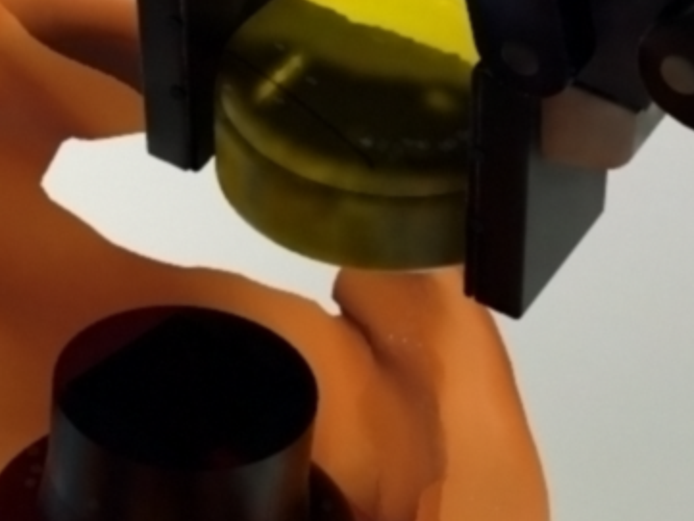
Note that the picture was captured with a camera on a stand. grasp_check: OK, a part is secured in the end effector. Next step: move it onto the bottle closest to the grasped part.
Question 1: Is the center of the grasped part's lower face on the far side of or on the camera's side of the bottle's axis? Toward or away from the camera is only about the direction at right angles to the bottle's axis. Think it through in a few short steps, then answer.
Bottom at x=382, y=166, bottle at x=186, y=385
Gap along the axis ≈ 30.0 mm
Pushed straight on, it lands at x=354, y=365
Its miss has a component of 39.6 px away from the camera
Scale that way ≈ 4.94 px/mm
Offset = 39.6 / 4.94 = 8.0 mm
So: far side

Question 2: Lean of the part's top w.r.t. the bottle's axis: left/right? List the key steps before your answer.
Bottom at x=382, y=166
10 mm back along its center line: x=388, y=98
If it were straight, that would be at x=392, y=96
The difference has a component of 3.1 px left
At about 8.55 px/mm, that's 3.1 / 8.55 = 0.4 mm
Its top leans asin(0.4 / 10) = 2° that way, so its bottom points right
So: left

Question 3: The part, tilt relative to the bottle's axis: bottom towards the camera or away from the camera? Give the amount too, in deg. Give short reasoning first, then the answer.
If it were straight, the part would be seen about 56° from end-on
It's seen about 53° from end-on
Its top leans 56 - 53 = 3° towards the camera, so its bottom points away from the camera
So: 3° away

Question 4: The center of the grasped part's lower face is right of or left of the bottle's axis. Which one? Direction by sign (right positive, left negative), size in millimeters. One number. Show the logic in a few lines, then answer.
Bottom at x=382, y=166, bottle at x=186, y=385
Gap along the axis ≈ 30.0 mm
Pushed straight on, it lands at x=354, y=365
Its miss has a component of 164.8 px right
Scale that way ≈ 8.07 px/mm
Offset = 164.8 / 8.07 = 20.4 mm
So: 20.4

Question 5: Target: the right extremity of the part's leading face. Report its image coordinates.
x=549, y=181

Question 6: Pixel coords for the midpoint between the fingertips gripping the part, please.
x=371, y=190

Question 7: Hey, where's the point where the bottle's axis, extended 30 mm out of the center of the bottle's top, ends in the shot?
x=205, y=184

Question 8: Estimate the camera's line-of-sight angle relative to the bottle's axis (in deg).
52

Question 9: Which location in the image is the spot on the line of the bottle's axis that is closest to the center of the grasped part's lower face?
x=205, y=184
